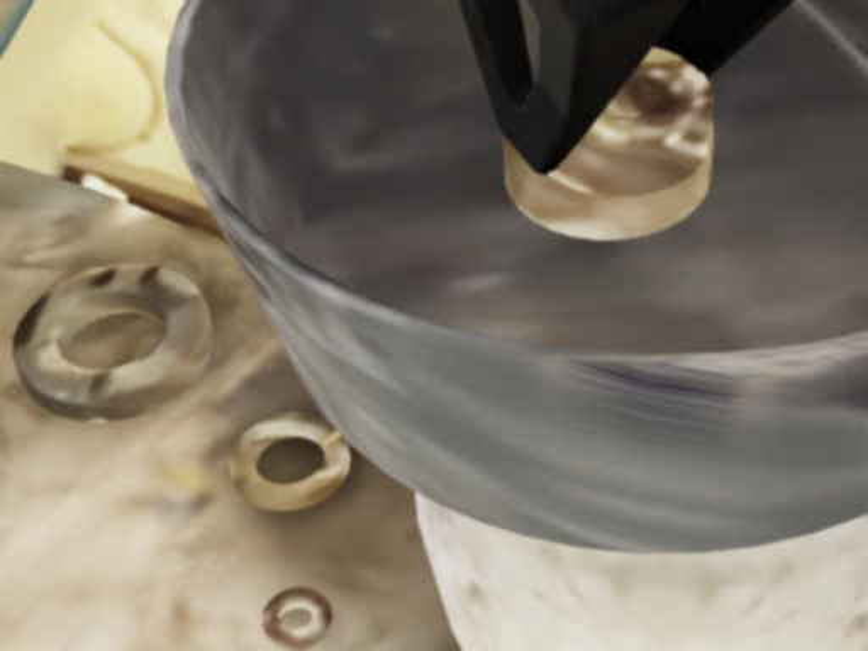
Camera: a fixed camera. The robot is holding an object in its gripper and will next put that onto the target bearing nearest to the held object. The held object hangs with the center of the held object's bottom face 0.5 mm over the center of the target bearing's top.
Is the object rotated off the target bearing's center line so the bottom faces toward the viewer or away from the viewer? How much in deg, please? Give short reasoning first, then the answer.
Bottom at x=618, y=139
10 mm back along its center line: x=620, y=95
If it were straight, that would be at x=619, y=95
The difference has a component of 0.2 px toward the viewer
At about 3.19 px/mm, that's 0.2 / 3.19 = 0.1 mm
Its upper end leans asin(0.1 / 10) = 1° that way, so its bottom points away from the viewer
=> 1° away

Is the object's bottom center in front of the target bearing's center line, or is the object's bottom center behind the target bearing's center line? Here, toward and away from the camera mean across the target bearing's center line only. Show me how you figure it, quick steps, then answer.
Bottom at x=618, y=139, target bearing at x=607, y=131
Gap along the axis ≈ 0.5 mm
Pushed straight on, it lands at x=618, y=141
Its miss has a component of 9.5 px toward the viewer
Scale that way ≈ 3.2 px/mm
Offset = 9.5 / 3.2 = 3.0 mm
=> In front

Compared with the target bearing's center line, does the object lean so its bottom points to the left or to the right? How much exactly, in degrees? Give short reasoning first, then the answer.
Bottom at x=618, y=139
10 mm back along its center line: x=620, y=95
If it were straight, that would be at x=619, y=95
The difference has a component of 0.8 px to the right
At about 5.46 px/mm, that's 0.8 / 5.46 = 0.1 mm
Its upper end leans asin(0.1 / 10) = 1° that way, so its bottom points to the left
=> 1° left

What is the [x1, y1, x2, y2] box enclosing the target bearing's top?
[502, 72, 713, 198]

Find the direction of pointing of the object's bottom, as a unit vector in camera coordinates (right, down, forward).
[0.06, 0.71, 0.70]

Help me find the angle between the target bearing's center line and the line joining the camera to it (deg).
53
